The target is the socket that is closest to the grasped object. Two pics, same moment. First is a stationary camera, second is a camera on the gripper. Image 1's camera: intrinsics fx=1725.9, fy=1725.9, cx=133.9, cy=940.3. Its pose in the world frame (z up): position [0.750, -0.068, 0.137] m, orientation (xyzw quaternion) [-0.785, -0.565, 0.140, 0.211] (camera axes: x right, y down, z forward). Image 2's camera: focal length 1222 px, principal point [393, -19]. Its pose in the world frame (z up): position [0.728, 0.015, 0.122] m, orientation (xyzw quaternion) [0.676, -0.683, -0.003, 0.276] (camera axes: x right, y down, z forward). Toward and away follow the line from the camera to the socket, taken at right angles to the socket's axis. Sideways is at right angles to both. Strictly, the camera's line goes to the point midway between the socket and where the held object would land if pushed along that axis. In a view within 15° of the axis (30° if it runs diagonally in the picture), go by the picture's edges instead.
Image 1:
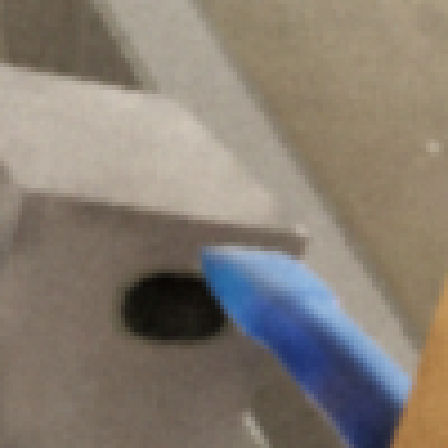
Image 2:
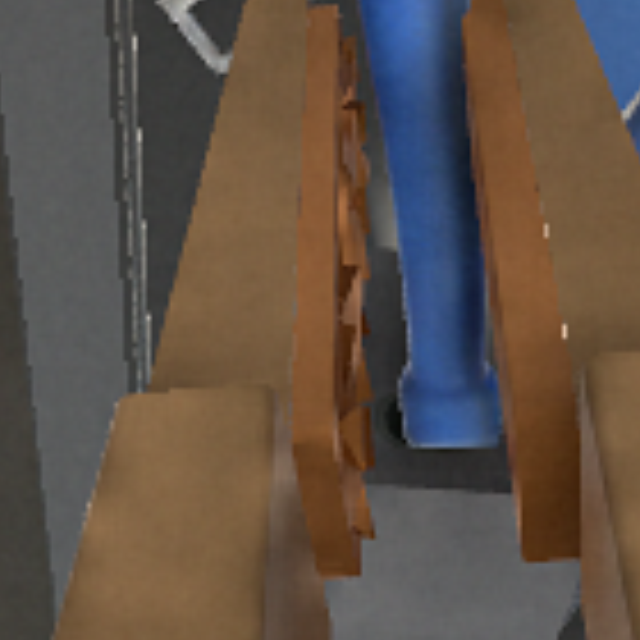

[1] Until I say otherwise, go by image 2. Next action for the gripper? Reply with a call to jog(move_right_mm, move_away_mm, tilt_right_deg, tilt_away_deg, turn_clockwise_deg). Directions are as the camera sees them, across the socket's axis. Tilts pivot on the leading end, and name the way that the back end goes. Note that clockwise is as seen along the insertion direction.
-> jog(-2.3, 7.2, 13, -3, 0)
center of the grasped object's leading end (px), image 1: [235, 255]
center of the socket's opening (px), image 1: [176, 308]
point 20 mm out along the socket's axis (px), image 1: [281, 434]
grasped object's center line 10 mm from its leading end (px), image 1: [310, 331]
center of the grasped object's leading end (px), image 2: [455, 445]
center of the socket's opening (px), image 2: [435, 419]
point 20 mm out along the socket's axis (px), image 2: [464, 276]
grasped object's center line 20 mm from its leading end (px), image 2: [435, 270]
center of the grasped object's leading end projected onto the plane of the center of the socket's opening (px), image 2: [444, 493]
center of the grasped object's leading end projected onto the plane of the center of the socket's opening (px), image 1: [198, 214]
